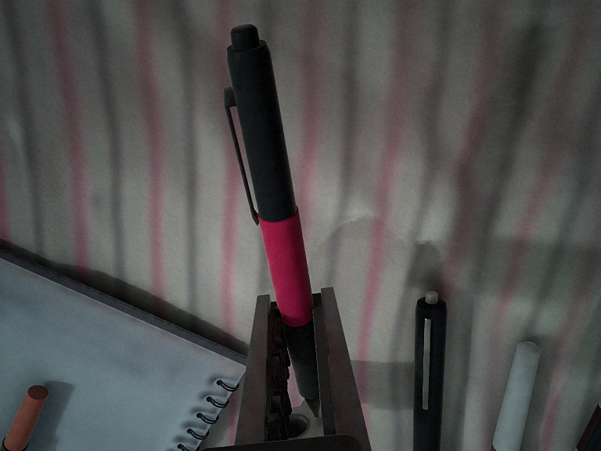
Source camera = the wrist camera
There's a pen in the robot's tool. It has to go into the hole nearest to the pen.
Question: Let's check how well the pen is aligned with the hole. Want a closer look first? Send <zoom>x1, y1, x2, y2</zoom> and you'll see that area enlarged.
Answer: <zoom>250, 321, 380, 451</zoom>
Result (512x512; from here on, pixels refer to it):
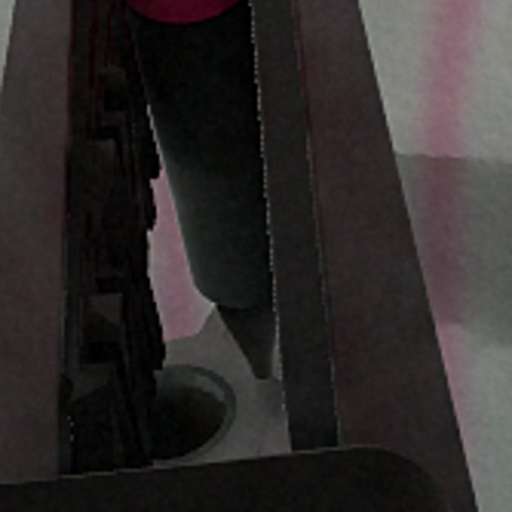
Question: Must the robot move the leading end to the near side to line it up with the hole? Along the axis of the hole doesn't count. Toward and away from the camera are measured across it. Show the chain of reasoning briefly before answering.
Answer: Leading end at (262, 370), hole at (167, 415)
Gap along the axis ≈ 0.7 mm
Pushed straight in, it lands at (263, 375)
Its miss has a component of 15.2 px to the far side
Scale that way ≈ 7.58 px/mm
Offset = 15.2 / 7.58 = 2.0 mm
Answer: Yes
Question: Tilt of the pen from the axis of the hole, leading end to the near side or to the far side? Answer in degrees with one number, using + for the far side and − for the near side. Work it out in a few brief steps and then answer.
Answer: Leading end at (262, 370)
30 mm back along its center line: (223, 162)
If it were straight, that would be at (207, 97)
The difference has a component of 55.1 px to the near side
At about 6.71 px/mm, that's 55.1 / 6.71 = 8.2 mm
Its rear end leans asin(8.2 / 30) = 16° that way, so its leading end points to the far side
Answer: 16
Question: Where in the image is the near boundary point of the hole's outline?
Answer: (174, 458)
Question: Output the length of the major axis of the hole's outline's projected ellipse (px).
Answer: 122 px
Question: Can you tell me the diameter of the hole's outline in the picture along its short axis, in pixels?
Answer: 85 px
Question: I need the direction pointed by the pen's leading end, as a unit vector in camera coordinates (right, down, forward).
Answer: [0.13, 0.80, 0.58]
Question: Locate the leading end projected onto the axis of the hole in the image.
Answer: (165, 409)
